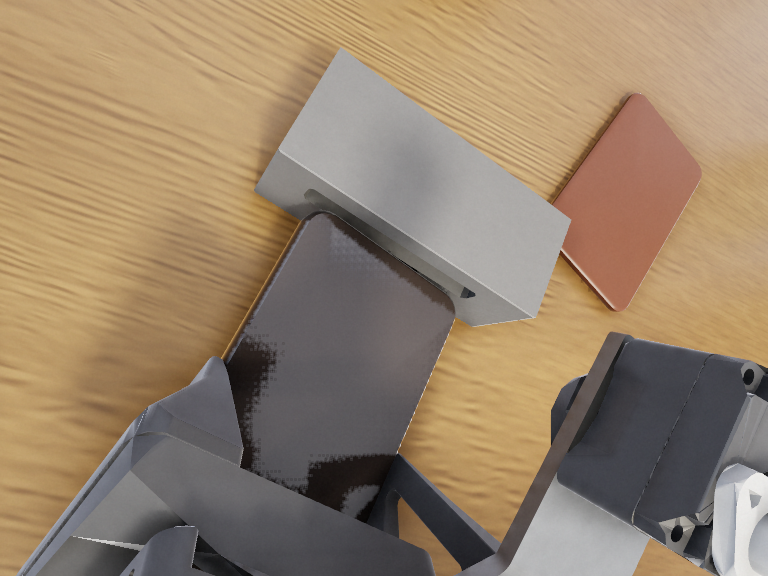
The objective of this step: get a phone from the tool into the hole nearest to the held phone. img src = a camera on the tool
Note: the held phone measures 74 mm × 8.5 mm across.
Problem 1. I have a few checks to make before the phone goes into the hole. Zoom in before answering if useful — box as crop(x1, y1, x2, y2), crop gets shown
crop(190, 60, 660, 530)
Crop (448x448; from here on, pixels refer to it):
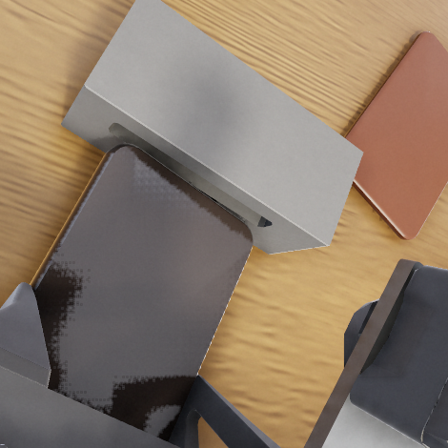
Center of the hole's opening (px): x=193, y=178
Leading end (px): x=191, y=187
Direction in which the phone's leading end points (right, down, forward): [0.42, -0.85, 0.31]
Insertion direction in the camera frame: [0.41, -0.85, 0.32]
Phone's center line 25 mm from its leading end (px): x=164, y=240
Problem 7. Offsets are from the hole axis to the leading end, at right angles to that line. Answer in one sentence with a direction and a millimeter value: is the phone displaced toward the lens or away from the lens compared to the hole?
It is displaced 5 mm away from the lens.
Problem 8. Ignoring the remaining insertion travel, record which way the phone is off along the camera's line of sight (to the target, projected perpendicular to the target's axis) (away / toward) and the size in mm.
Away, 5 mm
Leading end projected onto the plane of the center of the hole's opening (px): x=192, y=184
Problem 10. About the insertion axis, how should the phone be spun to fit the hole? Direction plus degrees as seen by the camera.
CCW 6°
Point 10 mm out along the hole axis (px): x=182, y=199
